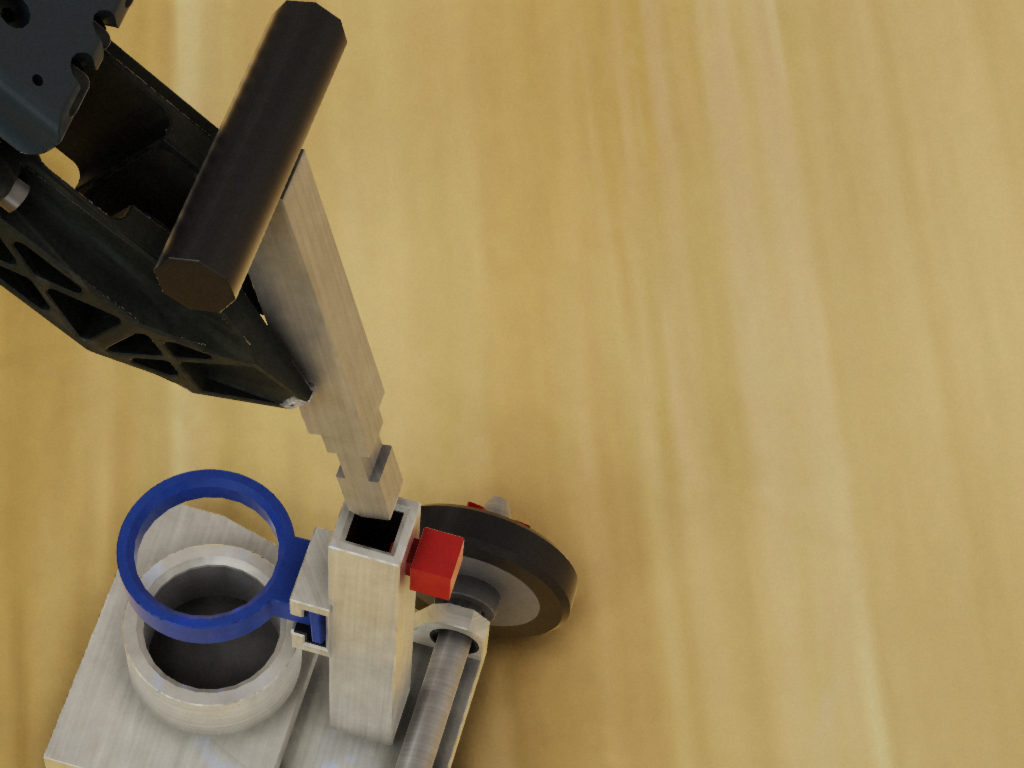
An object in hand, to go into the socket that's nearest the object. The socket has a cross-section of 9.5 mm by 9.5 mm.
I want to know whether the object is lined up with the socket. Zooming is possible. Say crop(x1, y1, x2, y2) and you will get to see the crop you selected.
crop(310, 420, 480, 590)
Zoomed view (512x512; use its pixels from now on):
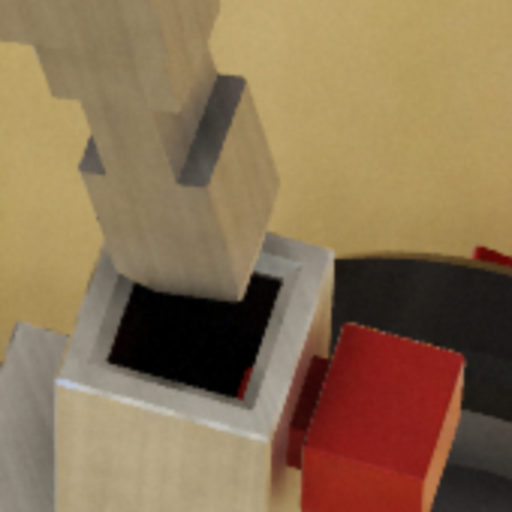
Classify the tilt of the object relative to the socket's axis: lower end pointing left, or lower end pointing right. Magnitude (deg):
right, 13 deg
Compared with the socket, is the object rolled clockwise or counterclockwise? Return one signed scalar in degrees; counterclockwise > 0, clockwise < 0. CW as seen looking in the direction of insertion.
0
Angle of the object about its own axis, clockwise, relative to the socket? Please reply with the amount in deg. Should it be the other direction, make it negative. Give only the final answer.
0
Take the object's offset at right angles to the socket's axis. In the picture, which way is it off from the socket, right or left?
right
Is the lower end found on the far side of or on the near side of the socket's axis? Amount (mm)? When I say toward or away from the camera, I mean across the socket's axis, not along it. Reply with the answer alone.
far side, 2.5 mm
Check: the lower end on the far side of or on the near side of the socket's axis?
far side
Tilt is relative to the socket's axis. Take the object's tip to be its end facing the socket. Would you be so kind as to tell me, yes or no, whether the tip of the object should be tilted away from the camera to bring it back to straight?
Yes
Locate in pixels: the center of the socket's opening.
(195, 314)
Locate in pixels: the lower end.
(210, 260)
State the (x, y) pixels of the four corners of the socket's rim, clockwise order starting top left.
(144, 227), (291, 268), (246, 401), (98, 359)
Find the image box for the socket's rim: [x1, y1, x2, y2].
[98, 227, 291, 401]
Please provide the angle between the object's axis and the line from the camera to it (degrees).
38 deg
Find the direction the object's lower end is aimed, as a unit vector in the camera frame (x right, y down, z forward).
[0.17, 0.62, 0.77]
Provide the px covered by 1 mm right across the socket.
15.1
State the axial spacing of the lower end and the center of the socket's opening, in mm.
2.9 mm
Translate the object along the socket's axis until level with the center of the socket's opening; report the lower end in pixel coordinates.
(210, 280)
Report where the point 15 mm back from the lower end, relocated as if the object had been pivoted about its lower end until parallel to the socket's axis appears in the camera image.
(214, 154)
